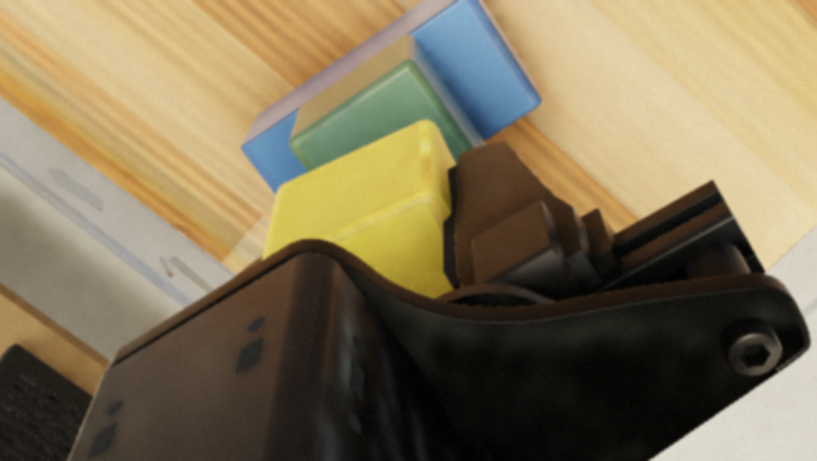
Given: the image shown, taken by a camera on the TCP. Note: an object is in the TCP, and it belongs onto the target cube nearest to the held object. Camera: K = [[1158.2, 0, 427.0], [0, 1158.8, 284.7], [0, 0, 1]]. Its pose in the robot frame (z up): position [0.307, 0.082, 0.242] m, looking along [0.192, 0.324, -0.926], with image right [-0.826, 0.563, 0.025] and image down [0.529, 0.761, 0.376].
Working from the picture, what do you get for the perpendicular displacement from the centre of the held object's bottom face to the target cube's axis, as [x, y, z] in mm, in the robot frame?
[-1.5, -1.8, 0.0]

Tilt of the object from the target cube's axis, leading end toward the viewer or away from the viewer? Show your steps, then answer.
Leading end at (391, 223)
10 mm back along its center line: (391, 251)
If it were straight, that would be at (391, 243)
The difference has a component of 7.7 px away from the viewer
At about 5.74 px/mm, that's 7.7 / 5.74 = 1.3 mm
Its rear end leans asin(1.3 / 10) = 7° that way, so its leading end points toward the viewer
Final answer: Toward

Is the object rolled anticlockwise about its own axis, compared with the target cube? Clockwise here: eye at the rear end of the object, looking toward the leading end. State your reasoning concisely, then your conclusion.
Across its leading end, its midline runs from (315, 257) to (470, 188)
Matched to the target cube, that would run from (322, 266) to (464, 178)
So it's rolled about 8° clockwise
Final answer: No

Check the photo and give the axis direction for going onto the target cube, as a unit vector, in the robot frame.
[0.00, 0.00, -1.00]

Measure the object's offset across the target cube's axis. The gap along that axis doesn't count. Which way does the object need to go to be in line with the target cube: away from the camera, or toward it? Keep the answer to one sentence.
It needs to go toward the camera.

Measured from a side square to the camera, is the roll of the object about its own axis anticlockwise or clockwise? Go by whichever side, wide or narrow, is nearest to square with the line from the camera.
Anticlockwise

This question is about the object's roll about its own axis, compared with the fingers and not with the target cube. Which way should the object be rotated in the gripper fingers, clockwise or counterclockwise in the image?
Counterclockwise

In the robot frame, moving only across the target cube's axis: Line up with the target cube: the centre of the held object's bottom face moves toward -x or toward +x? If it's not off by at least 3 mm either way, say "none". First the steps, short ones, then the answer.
Move to the right ≈ 0.2 mm, along [-0.81, 0.58, 0.00]
Move away from the viewer ≈ -2.3 mm, along [0.58, 0.81, 0.00]
x: 0.2 × -0.81 + -2.3 × 0.58 = -1.5 mm
Final answer: none

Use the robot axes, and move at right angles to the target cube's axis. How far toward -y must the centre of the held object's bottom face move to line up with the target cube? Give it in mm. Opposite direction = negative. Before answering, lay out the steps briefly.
Move to the right ≈ 0.2 mm, along [-0.81, 0.58, 0.00]
Move away from the viewer ≈ -2.3 mm, along [0.58, 0.81, 0.00]
y: 0.2 × 0.58 + -2.3 × 0.81 = -1.7 mm
Final answer: 1.7

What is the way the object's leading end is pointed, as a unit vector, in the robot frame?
[-0.08, -0.11, -0.99]

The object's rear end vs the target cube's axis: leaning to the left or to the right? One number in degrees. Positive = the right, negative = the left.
0
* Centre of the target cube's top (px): (393, 165)
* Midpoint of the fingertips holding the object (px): (396, 266)
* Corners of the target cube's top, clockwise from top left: (285, 144), (410, 57), (499, 186), (377, 266)
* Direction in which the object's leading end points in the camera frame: [-0.02, -0.50, 0.87]
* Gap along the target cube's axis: 27.3 mm
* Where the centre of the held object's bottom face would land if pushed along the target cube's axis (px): (392, 177)
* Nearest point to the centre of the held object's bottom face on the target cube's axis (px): (393, 210)
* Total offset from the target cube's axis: 2.3 mm
